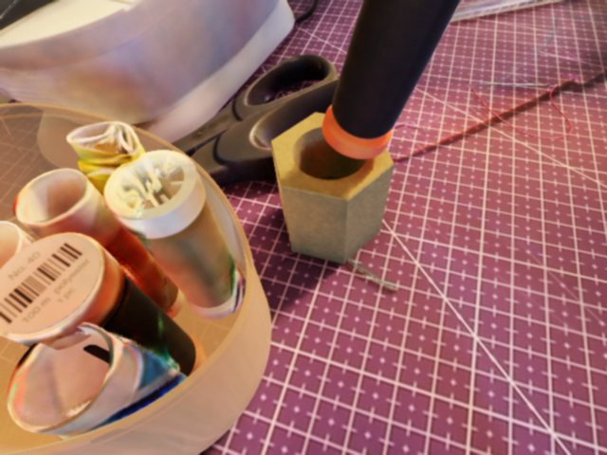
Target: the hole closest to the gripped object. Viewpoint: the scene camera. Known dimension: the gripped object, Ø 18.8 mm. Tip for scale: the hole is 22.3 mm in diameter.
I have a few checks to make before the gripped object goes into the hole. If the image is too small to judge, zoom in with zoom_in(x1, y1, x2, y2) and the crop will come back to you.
zoom_in(210, 0, 530, 320)
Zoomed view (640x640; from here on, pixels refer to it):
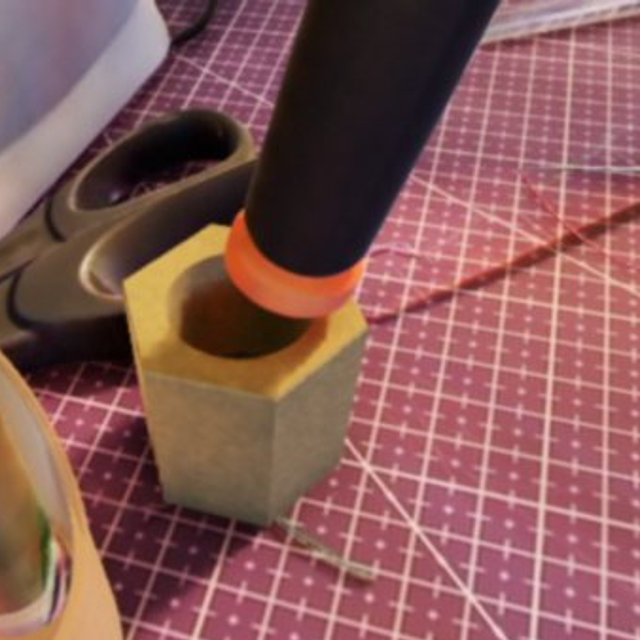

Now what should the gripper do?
Swing the gripped object's back end 14 degrees left and 2 degrees away from the camera, pivoting on its leading end. Shift the gripped object 6.8 mm left. Then push it straight in.

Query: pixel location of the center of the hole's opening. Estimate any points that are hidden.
(240, 302)

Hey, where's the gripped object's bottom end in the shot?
(289, 267)

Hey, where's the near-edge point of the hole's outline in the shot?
(236, 359)

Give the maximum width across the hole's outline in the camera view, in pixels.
152

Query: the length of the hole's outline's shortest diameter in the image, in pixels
107

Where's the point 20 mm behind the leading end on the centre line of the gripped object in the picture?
(342, 140)

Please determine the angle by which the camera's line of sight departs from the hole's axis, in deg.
46

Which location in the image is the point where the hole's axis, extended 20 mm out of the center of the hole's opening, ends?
(240, 183)

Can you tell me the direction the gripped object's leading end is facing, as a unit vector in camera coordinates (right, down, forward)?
[-0.18, 0.51, 0.84]

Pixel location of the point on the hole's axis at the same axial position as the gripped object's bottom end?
(240, 266)

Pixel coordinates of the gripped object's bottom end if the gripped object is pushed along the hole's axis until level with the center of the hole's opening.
(287, 302)

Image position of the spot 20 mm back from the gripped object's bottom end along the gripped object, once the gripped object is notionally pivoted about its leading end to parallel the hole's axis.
(299, 132)
